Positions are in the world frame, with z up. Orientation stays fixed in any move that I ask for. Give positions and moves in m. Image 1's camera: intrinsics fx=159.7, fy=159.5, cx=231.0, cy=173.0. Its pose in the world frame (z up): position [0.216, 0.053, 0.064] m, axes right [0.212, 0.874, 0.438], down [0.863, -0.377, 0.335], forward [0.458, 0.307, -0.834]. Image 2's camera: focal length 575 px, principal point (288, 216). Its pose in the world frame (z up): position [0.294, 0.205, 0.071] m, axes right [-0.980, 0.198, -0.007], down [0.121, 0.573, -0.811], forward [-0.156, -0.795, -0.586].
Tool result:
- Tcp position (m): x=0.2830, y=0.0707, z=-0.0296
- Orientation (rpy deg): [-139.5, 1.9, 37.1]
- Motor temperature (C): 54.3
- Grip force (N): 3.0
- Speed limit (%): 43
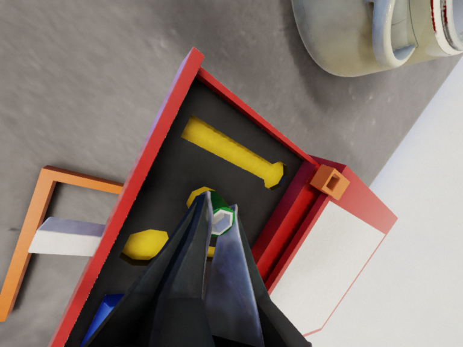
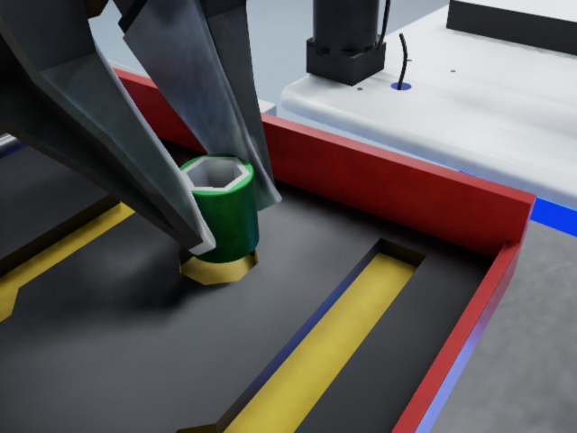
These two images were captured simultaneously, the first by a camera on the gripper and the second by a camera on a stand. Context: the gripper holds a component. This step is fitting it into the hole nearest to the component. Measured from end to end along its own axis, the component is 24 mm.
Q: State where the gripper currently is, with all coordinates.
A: x=0.2830, y=0.0707, z=-0.0296

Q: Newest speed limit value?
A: 43%
